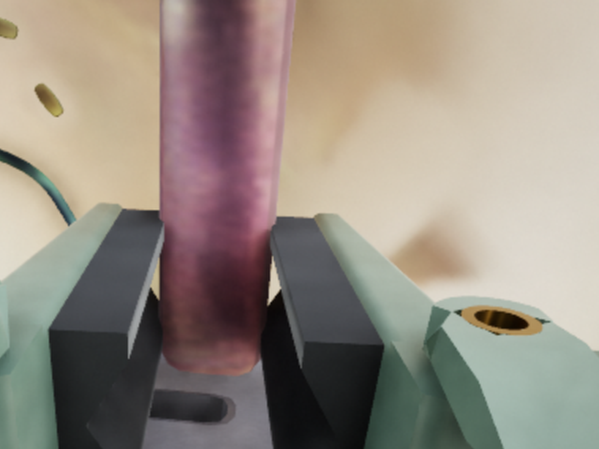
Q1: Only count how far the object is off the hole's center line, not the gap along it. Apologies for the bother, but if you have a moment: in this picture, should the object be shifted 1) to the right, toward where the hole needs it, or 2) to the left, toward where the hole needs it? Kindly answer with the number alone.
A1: 2
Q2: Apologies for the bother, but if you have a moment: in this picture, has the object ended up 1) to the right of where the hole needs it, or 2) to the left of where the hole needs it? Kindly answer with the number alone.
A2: 1
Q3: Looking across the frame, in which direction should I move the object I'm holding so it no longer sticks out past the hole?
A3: To the left.
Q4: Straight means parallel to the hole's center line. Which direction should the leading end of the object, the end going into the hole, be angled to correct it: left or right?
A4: left
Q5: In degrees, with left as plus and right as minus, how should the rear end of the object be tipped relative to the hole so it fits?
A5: -4°
